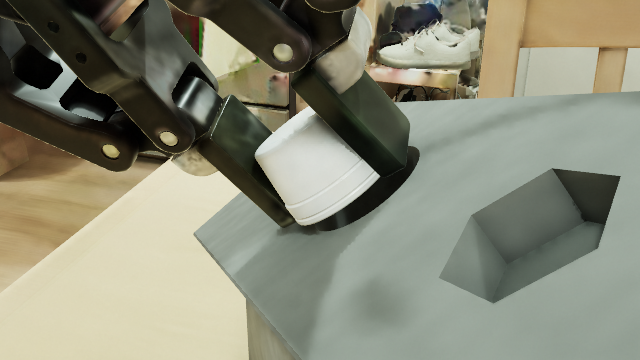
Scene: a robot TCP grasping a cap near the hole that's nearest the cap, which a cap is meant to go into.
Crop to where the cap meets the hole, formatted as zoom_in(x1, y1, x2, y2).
zoom_in(230, 70, 490, 330)
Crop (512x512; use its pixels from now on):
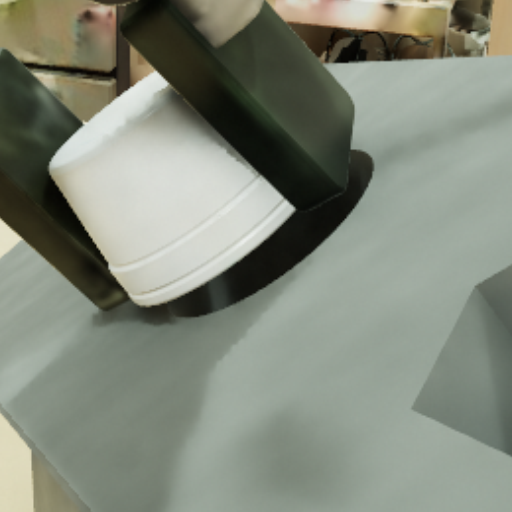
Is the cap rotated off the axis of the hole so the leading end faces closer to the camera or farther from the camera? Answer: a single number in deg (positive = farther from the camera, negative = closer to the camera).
-3.4
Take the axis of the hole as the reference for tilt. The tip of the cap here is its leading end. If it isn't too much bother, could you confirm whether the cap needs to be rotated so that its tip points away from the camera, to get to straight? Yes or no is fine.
Yes
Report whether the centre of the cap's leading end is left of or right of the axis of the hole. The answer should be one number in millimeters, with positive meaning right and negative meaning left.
-5
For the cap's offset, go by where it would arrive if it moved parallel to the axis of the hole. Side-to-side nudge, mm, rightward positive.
5 mm
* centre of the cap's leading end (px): (225, 233)
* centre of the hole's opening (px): (267, 231)
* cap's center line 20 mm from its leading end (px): (142, 123)
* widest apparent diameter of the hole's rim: 253 px
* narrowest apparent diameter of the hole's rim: 82 px
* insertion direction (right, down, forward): [0.60, 0.75, 0.27]
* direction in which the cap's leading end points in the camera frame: [0.59, 0.78, 0.22]
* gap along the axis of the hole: 3 mm
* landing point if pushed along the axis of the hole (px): (239, 250)
